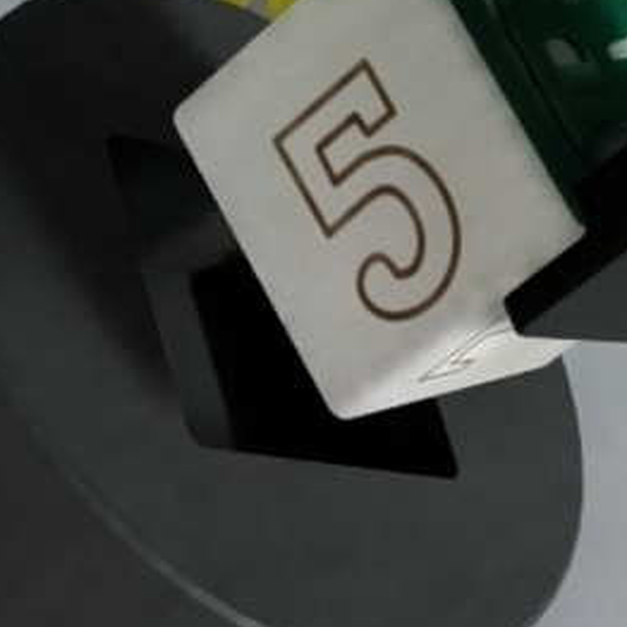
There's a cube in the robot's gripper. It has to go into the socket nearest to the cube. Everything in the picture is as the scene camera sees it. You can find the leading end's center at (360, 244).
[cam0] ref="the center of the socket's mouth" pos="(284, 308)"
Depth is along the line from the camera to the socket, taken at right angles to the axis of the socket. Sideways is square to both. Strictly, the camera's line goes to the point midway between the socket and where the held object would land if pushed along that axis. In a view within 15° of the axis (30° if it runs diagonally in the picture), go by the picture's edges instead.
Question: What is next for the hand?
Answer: Twist the cube 18° clockwise, as seen from its rear end. Move the cube 3 mm further from the camera. Then guide it straight in.
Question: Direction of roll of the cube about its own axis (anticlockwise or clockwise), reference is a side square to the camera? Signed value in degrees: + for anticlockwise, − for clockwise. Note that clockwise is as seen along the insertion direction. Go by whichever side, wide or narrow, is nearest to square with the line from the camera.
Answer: -16
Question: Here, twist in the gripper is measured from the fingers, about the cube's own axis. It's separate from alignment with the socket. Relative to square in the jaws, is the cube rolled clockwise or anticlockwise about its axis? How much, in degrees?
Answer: Anticlockwise, 13°
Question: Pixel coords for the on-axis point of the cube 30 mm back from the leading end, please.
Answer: (593, 57)
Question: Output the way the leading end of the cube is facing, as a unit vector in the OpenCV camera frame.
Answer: [-0.64, 0.51, 0.57]
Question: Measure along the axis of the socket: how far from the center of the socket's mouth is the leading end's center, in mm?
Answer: 13 mm
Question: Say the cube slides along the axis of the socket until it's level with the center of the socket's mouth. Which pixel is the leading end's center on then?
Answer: (266, 323)
